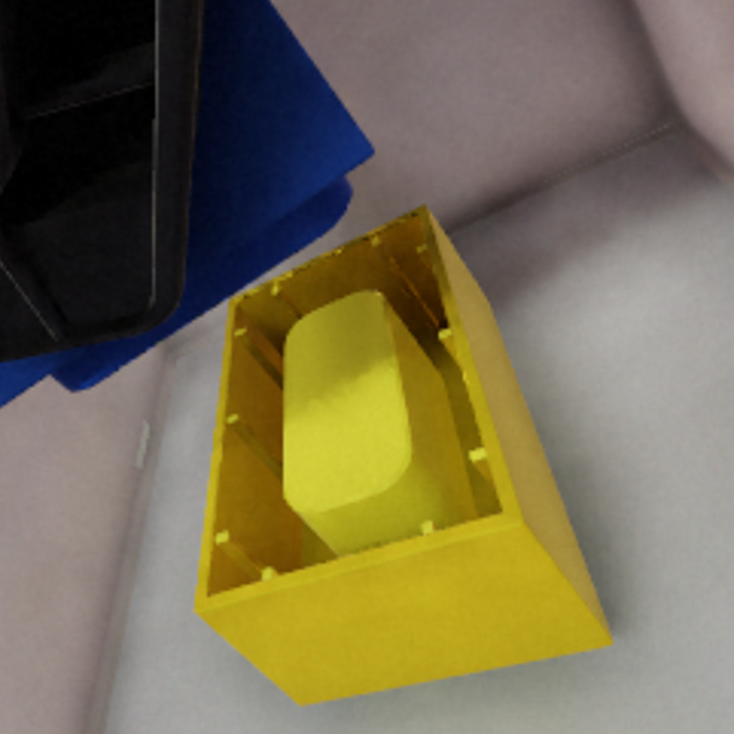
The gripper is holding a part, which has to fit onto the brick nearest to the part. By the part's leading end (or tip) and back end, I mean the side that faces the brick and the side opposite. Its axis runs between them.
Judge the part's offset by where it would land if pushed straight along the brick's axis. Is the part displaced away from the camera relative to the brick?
No

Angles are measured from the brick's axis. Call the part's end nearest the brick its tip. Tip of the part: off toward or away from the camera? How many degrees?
Away, 4.3°

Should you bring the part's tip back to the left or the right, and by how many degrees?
The left, 2.9°

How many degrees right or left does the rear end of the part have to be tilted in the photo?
2.9° right.

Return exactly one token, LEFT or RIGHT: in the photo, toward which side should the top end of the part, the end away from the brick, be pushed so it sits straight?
RIGHT

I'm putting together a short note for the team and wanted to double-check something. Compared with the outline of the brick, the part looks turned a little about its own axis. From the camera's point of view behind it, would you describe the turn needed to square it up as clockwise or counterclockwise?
Clockwise

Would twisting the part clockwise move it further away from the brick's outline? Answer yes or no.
No

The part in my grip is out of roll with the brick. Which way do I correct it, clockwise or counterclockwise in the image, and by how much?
Clockwise, by 10.4°.

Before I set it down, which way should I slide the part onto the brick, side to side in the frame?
Left

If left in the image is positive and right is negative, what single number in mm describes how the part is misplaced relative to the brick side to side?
-0.9 mm

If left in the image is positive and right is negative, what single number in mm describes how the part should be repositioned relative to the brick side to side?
+0.9 mm
